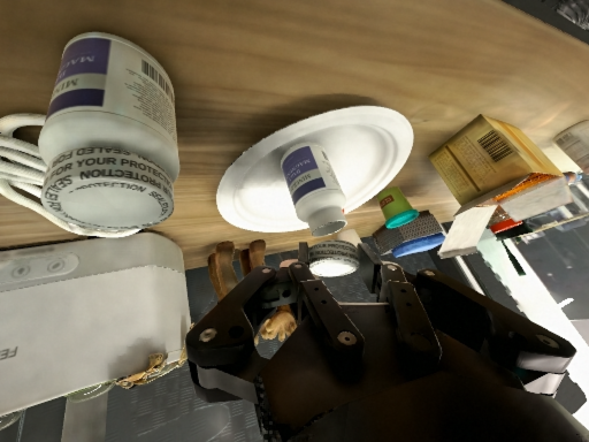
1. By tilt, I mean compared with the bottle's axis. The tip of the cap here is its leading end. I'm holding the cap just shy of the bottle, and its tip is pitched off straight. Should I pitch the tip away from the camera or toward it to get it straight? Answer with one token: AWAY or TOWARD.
TOWARD
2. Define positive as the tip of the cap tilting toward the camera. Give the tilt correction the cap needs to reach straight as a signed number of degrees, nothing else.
14
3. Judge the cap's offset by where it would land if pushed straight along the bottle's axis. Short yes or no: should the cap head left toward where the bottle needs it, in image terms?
No
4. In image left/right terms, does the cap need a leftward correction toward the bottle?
No
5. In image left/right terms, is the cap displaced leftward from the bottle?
Yes
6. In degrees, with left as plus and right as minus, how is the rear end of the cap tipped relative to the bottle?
+12°
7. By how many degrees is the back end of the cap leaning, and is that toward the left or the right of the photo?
12°, toward the left.
